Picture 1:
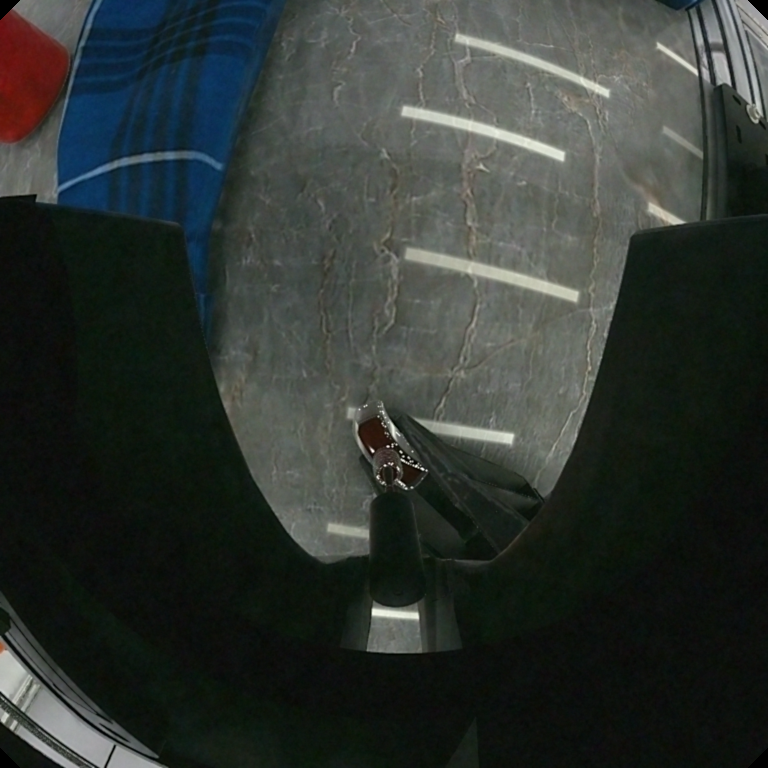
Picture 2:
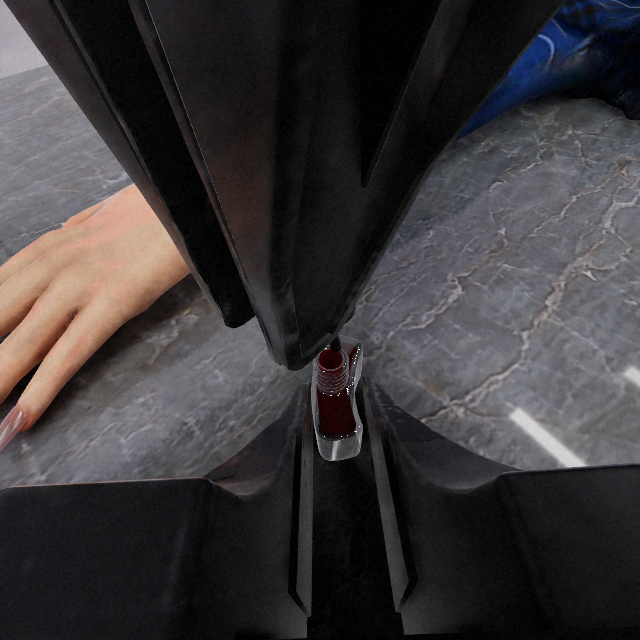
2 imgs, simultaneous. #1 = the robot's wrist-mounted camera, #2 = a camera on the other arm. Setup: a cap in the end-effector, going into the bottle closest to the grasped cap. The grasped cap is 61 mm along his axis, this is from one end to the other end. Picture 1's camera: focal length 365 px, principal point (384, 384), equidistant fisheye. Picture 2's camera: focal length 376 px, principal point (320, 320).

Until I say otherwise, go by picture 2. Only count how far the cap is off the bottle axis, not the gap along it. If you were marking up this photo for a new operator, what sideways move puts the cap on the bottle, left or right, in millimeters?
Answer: Left, 2.1 mm
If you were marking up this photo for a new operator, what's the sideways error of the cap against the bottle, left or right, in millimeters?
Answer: Right, 2.1 mm
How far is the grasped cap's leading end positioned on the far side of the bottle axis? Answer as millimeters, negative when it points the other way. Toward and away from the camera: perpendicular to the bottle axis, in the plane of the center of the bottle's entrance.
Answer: 2.5
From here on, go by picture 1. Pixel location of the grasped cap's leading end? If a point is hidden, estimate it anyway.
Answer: (387, 469)
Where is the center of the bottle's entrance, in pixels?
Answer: (388, 474)
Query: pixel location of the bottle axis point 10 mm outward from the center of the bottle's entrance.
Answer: (389, 486)
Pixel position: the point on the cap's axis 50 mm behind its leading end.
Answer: (395, 563)
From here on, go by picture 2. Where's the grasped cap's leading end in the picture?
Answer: (336, 348)
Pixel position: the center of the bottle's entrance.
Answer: (330, 358)
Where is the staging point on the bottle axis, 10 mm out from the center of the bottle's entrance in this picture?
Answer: (328, 341)
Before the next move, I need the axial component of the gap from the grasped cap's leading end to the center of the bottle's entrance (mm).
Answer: 1.9 mm
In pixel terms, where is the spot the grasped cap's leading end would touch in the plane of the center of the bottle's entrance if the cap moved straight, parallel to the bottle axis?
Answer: (336, 351)
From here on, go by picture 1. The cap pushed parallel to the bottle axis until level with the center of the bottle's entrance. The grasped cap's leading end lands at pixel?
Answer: (387, 467)
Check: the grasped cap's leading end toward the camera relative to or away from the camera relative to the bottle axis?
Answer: Toward
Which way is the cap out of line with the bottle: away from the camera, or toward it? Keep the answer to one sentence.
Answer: It is out of line toward the camera.
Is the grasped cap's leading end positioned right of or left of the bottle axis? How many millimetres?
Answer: Left, 0.2 mm
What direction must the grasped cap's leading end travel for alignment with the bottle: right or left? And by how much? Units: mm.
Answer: Right, 0.2 mm
